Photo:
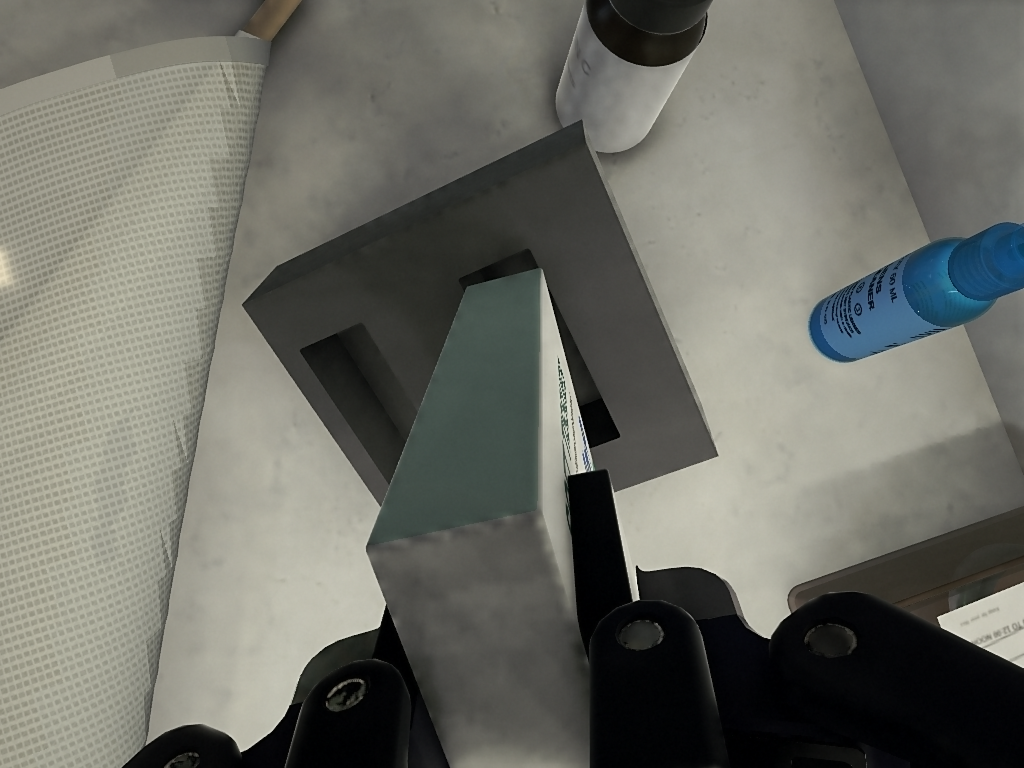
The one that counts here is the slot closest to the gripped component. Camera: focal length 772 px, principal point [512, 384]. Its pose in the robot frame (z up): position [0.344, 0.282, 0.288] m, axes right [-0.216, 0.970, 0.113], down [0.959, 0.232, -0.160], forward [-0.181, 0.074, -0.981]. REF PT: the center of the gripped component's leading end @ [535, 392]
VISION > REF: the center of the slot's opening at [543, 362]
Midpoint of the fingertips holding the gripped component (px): [522, 539]
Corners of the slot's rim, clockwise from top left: [457, 279], [529, 247], [621, 437], [555, 461]
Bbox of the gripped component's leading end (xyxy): [465, 266, 599, 503]
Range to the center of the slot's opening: 22.6 cm
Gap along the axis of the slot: 21.7 mm
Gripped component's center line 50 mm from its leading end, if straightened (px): [530, 509]
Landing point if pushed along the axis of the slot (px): [537, 355]
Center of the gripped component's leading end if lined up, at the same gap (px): [542, 399]

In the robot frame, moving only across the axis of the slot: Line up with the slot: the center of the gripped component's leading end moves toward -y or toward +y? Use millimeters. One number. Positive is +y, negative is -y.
2.2

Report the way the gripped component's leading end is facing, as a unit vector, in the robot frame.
[-0.52, 0.02, -0.85]

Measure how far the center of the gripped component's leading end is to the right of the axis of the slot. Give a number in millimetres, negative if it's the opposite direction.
-1.8

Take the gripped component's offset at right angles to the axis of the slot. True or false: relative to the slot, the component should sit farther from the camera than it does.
True

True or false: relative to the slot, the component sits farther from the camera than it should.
False

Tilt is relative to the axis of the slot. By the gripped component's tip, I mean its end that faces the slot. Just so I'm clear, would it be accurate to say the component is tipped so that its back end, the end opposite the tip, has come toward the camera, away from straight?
Yes

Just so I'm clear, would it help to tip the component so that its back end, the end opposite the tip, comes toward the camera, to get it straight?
No

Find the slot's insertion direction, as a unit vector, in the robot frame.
[-0.63, 0.00, -0.78]

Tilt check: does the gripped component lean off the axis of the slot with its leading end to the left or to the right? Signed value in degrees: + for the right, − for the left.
0

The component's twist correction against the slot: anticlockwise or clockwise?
The twist correction is anticlockwise.

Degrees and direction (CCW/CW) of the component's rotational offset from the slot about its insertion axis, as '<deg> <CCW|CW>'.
10 CW
